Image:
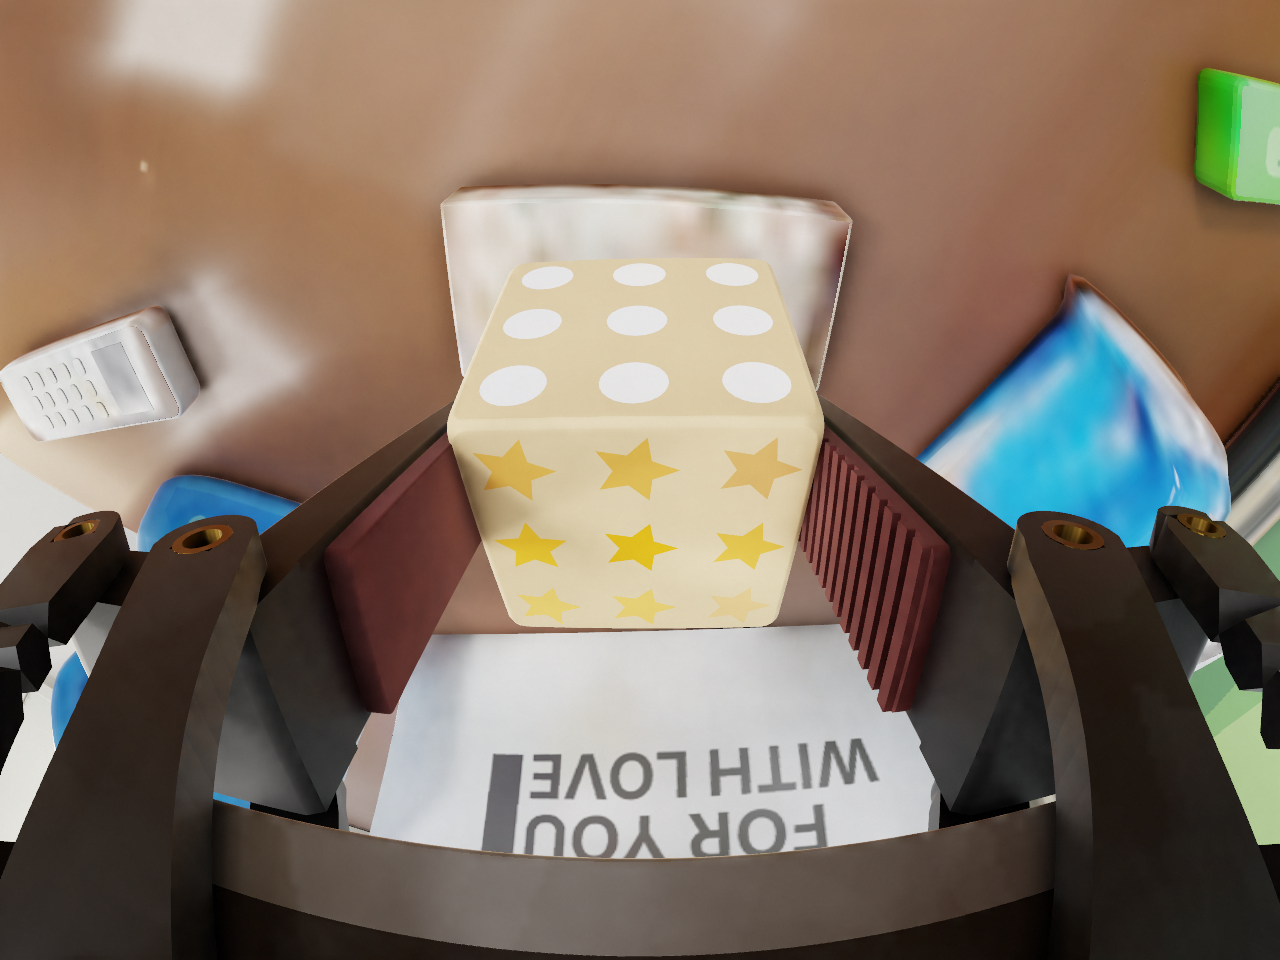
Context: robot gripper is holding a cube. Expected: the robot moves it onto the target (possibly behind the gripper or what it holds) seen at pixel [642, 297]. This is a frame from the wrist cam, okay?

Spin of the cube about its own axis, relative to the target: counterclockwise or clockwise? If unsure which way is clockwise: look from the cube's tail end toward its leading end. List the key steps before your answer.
Across its leading end, its midline runs from [528, 365] to [760, 362]
Matched to the target, that would run from [528, 359] to [759, 368]
So it's rolled about 3° counterclockwise
Answer: Counterclockwise

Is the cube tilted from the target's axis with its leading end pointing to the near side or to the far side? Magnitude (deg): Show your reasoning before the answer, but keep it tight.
Leading end at [643, 362]
50 mm back along its center line: [639, 521]
If it were straight, that would be at [637, 505]
The difference has a component of 15.8 px to the far side
At about 4.09 px/mm, that's 15.8 / 4.09 = 3.9 mm
Its tail end leans asin(3.9 / 50) = 4° that way, so its leading end points to the near side
Answer: Near side, 4°

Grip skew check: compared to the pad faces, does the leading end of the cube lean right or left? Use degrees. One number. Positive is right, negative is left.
1

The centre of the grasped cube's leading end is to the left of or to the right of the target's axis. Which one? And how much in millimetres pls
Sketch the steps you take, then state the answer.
Leading end at [643, 362], target at [642, 297]
Gap along the axis ≈ 38.1 mm
Pushed straight on, it lands at [646, 299]
Its miss has a component of 4.1 px right
Scale that way ≈ 3.42 px/mm
Offset = 4.1 / 3.42 = 1.2 mm
Answer: Right, 1.2 mm

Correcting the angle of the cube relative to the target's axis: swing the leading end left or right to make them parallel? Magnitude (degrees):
Right, 1°

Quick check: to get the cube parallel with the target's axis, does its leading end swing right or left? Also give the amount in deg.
Right, 1°

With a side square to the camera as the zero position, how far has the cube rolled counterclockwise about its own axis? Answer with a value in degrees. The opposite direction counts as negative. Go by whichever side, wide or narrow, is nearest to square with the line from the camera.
3
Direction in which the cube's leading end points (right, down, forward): [0.02, -0.71, 0.71]
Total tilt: 4°
